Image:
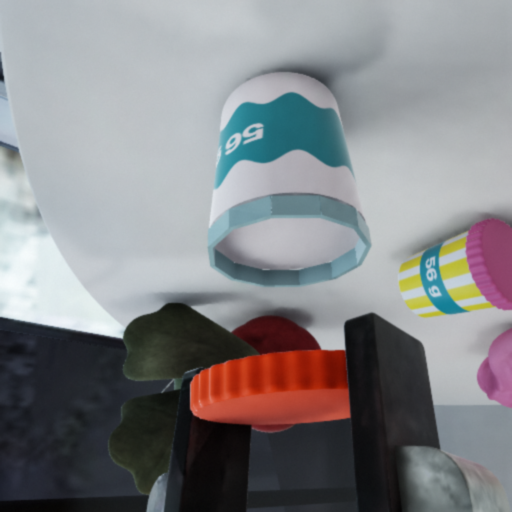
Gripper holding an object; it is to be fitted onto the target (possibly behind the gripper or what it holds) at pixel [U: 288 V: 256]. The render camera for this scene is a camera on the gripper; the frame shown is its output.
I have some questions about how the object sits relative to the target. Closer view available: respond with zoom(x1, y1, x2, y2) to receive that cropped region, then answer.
zoom(150, 140, 460, 450)
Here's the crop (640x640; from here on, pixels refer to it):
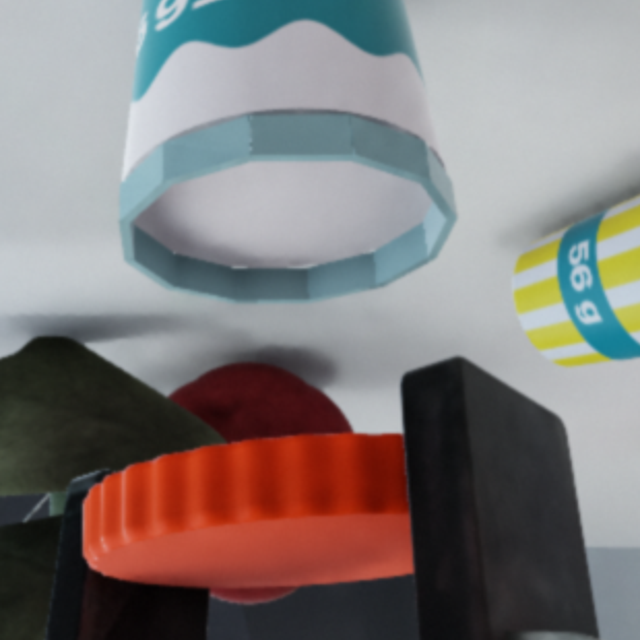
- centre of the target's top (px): (285, 241)
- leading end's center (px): (298, 490)
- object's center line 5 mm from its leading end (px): (302, 532)
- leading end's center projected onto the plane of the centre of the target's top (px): (283, 244)
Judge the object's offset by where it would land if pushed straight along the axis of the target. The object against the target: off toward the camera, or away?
away
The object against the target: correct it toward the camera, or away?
toward the camera
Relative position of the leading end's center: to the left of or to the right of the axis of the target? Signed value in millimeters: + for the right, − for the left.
0
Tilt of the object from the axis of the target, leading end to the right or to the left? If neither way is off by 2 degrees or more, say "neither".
neither
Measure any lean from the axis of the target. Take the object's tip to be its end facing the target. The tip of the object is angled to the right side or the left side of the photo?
It is angled to the left side.
